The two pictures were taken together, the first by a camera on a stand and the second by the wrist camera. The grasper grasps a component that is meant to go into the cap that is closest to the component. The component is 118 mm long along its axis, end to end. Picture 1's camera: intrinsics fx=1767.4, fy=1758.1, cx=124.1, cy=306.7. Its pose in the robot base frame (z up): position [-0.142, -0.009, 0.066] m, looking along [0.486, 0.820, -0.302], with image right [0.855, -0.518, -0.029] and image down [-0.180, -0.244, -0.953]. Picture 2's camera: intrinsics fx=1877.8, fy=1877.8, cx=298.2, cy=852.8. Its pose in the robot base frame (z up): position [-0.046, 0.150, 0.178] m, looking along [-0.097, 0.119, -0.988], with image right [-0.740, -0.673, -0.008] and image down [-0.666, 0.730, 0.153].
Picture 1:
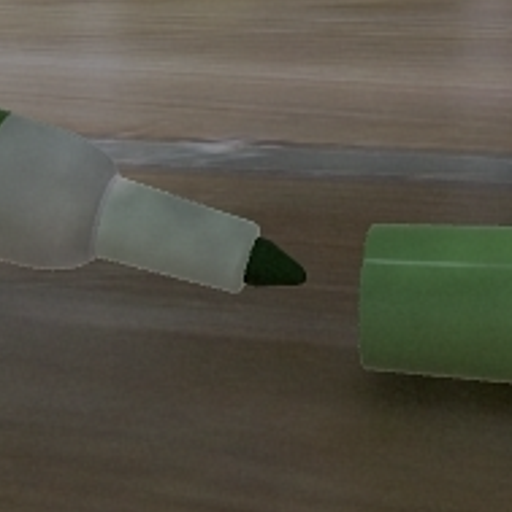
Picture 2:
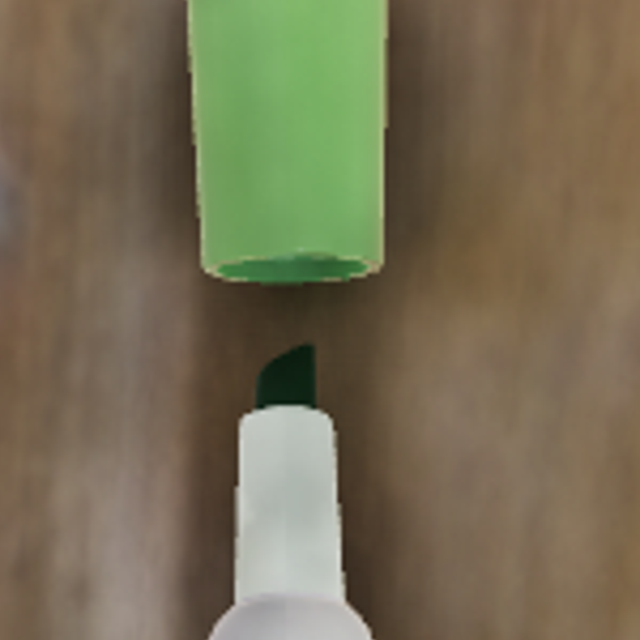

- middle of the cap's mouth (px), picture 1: (368, 296)
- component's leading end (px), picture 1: (307, 278)
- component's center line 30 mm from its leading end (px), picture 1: (46, 200)
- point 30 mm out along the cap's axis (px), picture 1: (98, 282)
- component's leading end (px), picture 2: (295, 344)
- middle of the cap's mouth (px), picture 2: (292, 269)
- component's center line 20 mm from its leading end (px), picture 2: (299, 571)
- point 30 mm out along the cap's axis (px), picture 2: (301, 617)
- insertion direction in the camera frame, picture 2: [-0.02, -0.99, -0.15]
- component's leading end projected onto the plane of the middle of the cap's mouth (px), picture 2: (293, 265)
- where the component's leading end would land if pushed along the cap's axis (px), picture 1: (368, 281)
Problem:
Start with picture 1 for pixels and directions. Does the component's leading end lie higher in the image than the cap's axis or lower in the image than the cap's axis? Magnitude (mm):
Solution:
higher, 2 mm
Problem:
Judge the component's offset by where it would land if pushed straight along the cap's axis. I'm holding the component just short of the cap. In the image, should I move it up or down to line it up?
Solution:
down
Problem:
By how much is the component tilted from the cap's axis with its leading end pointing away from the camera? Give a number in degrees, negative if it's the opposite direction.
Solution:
4.2
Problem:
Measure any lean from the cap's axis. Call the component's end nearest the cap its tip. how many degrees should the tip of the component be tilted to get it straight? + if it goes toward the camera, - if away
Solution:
+4.2°
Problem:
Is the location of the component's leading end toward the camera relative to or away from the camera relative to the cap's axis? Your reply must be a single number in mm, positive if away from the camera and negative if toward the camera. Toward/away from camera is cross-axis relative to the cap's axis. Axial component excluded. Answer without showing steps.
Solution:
-1
